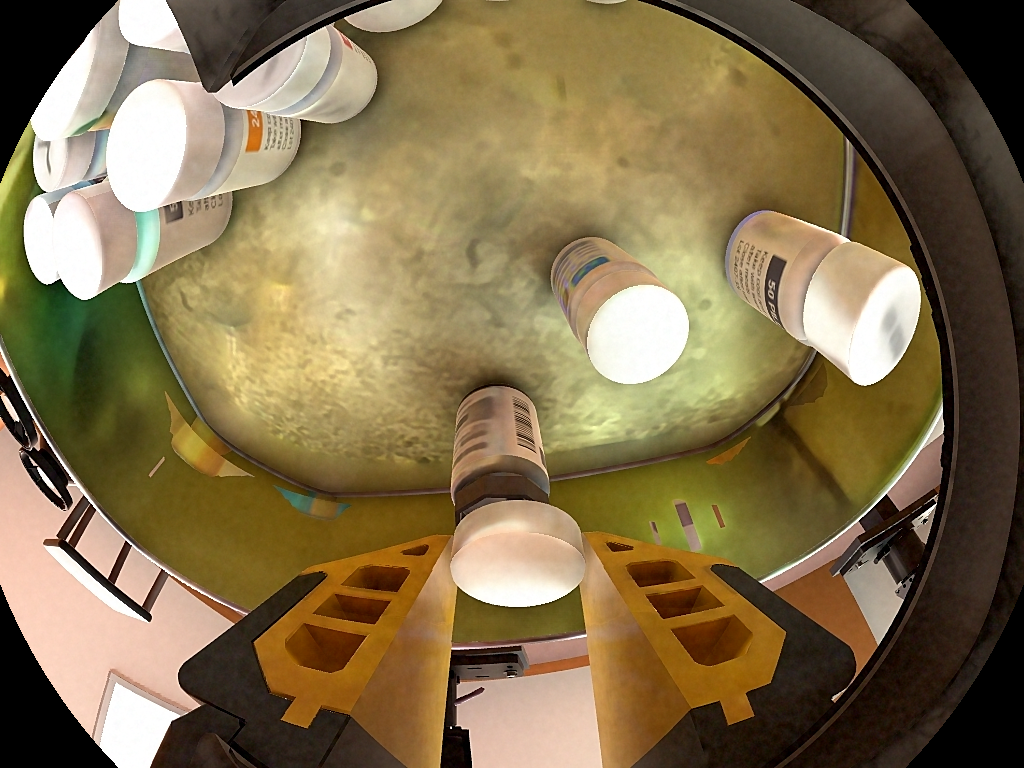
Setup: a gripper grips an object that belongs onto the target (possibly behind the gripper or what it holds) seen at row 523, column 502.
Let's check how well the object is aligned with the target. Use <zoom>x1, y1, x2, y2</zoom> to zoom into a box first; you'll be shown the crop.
<zoom>390, 400, 620, 630</zoom>
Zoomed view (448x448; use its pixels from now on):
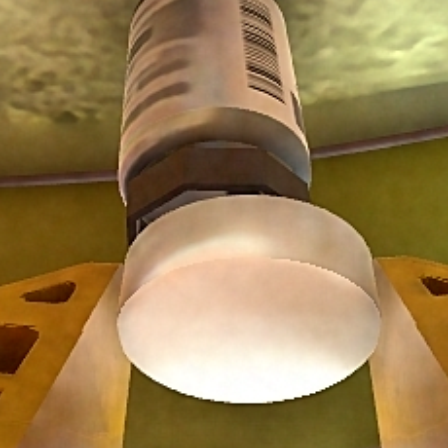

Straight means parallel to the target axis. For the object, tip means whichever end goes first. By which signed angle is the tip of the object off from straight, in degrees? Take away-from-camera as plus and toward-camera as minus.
+6°

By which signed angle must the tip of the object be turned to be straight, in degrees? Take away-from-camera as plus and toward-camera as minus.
-6°

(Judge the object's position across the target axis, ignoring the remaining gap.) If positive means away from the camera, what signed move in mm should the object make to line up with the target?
+1.9 mm

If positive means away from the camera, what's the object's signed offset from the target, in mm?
-1.9 mm

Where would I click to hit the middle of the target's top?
(218, 241)

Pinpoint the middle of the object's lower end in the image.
(248, 278)

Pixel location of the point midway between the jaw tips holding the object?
(249, 294)

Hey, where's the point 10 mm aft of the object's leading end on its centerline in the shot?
(249, 338)

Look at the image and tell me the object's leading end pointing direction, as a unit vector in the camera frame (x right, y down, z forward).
[0.00, -0.46, 0.89]

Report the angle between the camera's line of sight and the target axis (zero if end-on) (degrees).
54

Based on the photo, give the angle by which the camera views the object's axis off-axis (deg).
51

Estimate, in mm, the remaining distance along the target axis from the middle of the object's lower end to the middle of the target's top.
7.9 mm

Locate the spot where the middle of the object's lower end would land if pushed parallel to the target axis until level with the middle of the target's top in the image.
(244, 232)

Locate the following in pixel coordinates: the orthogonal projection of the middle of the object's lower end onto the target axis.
(220, 287)

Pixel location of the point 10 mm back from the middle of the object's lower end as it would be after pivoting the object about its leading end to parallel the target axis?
(254, 342)
